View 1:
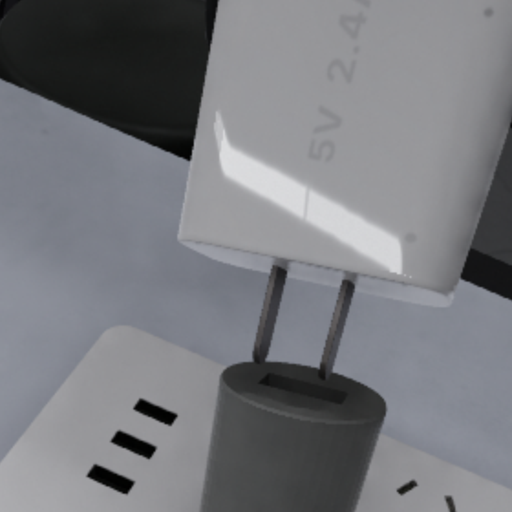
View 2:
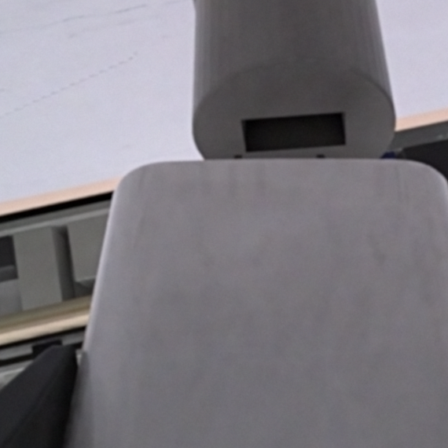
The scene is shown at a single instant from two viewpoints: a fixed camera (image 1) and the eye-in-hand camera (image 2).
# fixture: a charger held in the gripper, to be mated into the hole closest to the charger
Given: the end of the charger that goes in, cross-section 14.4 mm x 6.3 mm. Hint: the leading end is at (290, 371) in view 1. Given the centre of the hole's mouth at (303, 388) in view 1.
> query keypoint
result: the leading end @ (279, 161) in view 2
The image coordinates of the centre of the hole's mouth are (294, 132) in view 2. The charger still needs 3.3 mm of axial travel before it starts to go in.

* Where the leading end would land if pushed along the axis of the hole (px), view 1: (286, 388)
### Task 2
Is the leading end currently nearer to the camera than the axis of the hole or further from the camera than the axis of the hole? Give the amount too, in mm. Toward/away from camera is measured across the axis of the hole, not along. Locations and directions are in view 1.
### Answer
2.6 mm nearer
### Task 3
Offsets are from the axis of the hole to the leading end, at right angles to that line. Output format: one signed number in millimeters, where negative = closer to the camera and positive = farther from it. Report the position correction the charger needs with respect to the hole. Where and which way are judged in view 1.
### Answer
2.6
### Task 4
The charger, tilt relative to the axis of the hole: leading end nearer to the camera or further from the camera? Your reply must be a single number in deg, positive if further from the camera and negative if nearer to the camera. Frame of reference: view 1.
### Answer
-13
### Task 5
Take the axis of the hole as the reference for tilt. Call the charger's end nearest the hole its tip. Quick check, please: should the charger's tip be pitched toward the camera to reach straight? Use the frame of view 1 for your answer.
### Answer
No
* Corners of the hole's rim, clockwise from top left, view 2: (240, 119), (345, 111), (346, 145), (245, 152)
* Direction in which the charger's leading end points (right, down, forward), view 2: [-0.01, -0.55, 0.84]
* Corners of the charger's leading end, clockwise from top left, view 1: (250, 362), (258, 363), (329, 380), (323, 380)
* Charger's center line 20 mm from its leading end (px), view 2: (281, 249)
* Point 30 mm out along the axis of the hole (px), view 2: (305, 298)
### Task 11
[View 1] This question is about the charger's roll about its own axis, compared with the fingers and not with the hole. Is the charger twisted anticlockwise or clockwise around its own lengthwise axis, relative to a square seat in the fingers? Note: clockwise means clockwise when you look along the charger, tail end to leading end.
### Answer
Clockwise
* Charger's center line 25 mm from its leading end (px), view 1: (327, 223)
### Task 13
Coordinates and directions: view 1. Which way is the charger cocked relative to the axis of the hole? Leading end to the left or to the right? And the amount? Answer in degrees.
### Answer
2° left
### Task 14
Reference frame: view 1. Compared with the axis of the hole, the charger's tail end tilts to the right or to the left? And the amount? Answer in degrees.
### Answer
2° right
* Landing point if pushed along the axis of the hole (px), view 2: (278, 146)
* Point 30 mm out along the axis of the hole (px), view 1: (344, 211)
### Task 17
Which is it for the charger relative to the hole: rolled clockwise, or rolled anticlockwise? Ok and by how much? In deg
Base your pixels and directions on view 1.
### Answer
5° clockwise
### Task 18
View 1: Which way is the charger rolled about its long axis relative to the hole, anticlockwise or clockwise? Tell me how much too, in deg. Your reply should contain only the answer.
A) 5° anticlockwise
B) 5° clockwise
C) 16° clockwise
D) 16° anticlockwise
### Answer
B
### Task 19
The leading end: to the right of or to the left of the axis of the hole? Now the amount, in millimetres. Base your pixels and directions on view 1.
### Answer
3.3 mm left
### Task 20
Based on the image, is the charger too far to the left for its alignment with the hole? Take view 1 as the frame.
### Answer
Yes
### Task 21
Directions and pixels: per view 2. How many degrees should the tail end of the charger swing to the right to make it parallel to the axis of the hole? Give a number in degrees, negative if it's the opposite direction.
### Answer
1
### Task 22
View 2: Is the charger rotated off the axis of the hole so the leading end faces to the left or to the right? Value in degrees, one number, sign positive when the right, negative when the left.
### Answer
1
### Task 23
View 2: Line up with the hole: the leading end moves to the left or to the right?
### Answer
Right
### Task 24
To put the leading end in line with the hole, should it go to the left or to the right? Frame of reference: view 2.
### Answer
Right
